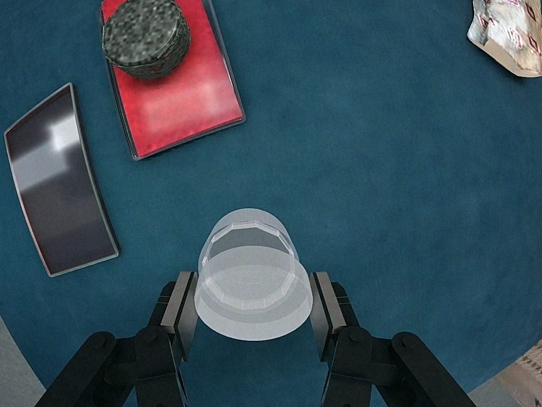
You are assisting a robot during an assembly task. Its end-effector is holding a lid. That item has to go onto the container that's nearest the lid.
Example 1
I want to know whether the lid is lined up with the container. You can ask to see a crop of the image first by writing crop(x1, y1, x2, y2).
crop(130, 140, 350, 360)
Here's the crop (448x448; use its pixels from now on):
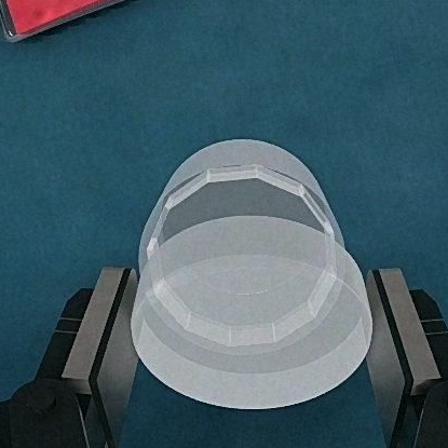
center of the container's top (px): (241, 264)
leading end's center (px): (251, 305)
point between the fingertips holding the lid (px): (251, 310)
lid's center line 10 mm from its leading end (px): (251, 337)
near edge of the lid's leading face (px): (251, 215)
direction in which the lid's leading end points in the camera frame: [-0.05, -0.47, 0.88]
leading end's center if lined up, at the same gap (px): (241, 279)
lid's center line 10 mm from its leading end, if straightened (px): (252, 326)
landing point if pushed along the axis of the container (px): (251, 289)

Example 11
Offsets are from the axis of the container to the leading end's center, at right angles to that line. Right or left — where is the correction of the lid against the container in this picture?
Left

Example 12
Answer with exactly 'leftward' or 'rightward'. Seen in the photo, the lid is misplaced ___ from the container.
rightward

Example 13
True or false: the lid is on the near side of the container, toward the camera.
False

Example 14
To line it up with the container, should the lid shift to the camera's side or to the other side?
the camera's side

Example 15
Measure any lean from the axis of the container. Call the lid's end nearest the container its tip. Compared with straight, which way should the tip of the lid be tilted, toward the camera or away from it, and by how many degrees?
Away from the camera, 18.9°

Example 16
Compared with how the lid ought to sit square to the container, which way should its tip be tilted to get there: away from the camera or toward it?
Away from the camera
